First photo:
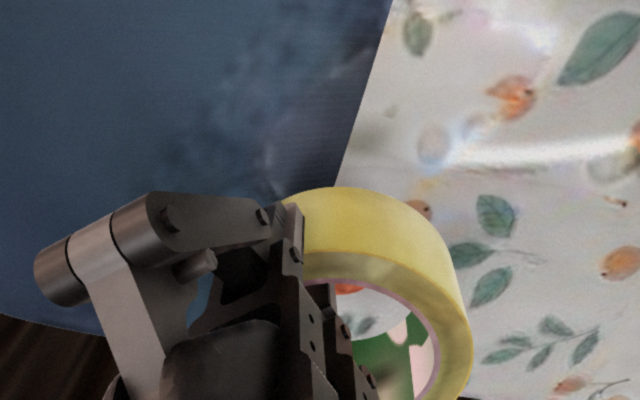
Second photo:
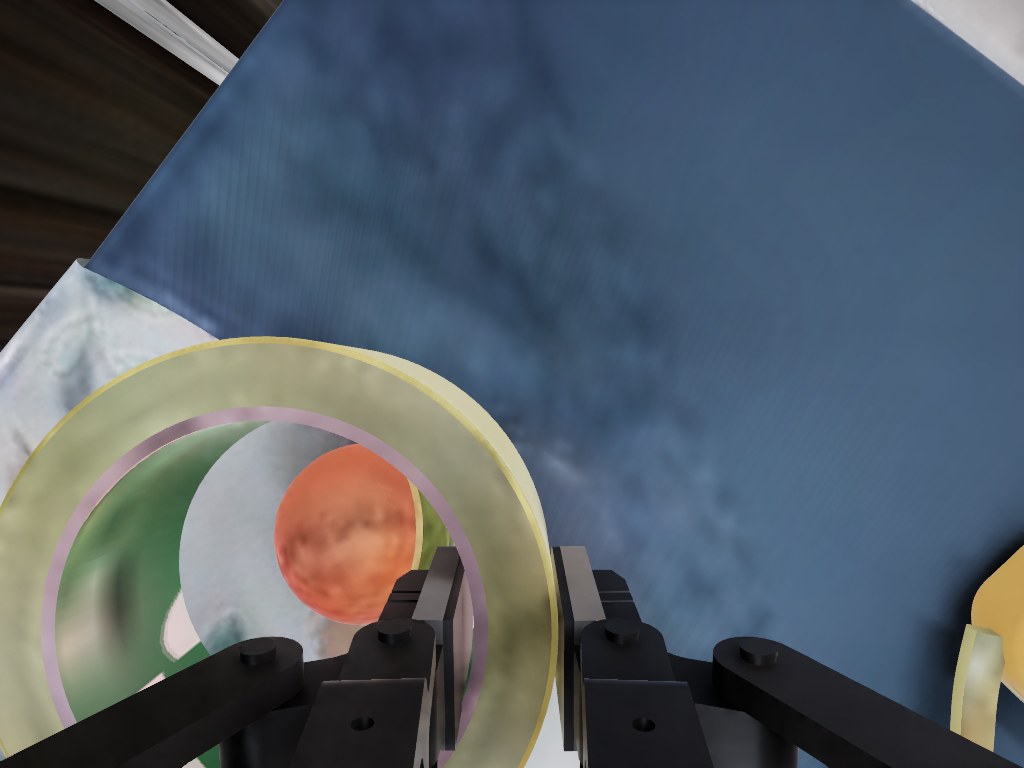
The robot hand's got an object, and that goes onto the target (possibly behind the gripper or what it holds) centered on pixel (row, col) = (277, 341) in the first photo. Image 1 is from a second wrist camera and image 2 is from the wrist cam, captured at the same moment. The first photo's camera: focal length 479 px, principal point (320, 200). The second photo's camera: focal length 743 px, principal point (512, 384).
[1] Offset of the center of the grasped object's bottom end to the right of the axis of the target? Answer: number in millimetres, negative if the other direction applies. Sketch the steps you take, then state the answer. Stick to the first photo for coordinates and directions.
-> Leading end at (342, 283), target at (341, 277)
Gap along the axis ≈ 4.3 mm
Pushed straight on, it lands at (341, 277)
Its miss has a component of 0.1 px right
Scale that way ≈ 2.06 px/mm
Offset = 0.1 / 2.06 = 0.0 mm
Answer: 0.0
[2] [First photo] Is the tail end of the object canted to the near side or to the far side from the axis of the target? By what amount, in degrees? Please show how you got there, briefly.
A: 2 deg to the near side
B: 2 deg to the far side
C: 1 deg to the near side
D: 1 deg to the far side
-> If it were straight, the object would be seen about 40° from end-on
It's seen about 38° from end-on
Its tail end leans 40 - 38 = 2° to the near side, so its leading end points to the far side
Answer: A
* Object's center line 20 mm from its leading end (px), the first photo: (340, 311)
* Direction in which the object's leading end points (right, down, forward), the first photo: [0.08, -0.48, 0.88]
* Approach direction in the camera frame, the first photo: [0.00, -0.50, 0.87]
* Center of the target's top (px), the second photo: (339, 558)
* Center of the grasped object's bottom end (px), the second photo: (332, 563)
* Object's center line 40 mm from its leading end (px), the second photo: (277, 617)
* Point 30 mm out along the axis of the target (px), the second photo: (294, 602)
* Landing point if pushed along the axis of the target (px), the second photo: (338, 557)
